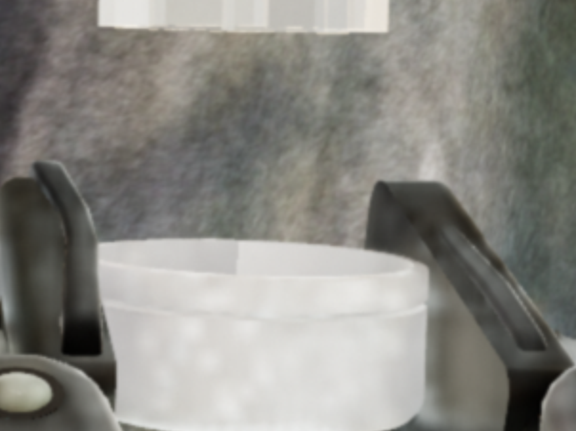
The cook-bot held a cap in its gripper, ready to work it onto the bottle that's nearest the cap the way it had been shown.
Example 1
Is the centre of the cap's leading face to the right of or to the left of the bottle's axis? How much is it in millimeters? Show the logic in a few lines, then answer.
Leading end at (248, 257), bottle at (244, 29)
Gap along the axis ≈ 18.4 mm
Pushed straight on, it lands at (252, 29)
Its miss has a component of 8.1 px to the right
Scale that way ≈ 12.43 px/mm
Offset = 8.1 / 12.43 = 0.7 mm
Final answer: 0.7 mm right
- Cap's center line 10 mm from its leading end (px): (244, 380)
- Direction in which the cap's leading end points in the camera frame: [0.03, -1.00, 0.01]
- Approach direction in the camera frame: [0.02, -1.00, 0.02]
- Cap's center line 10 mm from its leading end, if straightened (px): (245, 381)
